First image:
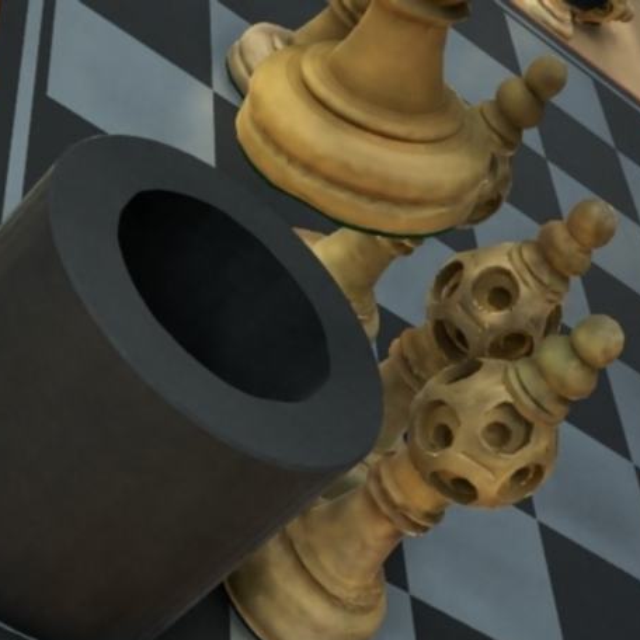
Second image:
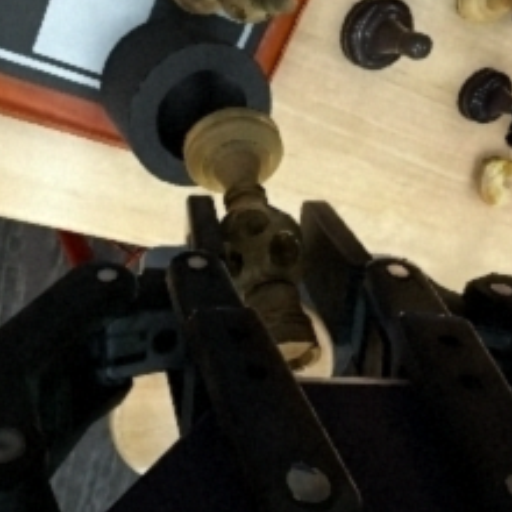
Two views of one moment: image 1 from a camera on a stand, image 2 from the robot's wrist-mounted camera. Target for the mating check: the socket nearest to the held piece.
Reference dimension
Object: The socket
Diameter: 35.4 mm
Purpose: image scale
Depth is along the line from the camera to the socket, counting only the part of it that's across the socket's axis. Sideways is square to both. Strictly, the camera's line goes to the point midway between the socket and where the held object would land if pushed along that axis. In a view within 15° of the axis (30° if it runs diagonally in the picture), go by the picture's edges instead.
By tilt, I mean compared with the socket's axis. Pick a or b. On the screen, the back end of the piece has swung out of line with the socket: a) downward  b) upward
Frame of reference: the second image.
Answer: a
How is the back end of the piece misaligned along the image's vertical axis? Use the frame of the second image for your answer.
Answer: Tilted down
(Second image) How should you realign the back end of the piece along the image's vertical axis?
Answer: Tilt it up
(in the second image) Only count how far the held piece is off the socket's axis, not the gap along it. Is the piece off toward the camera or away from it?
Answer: toward
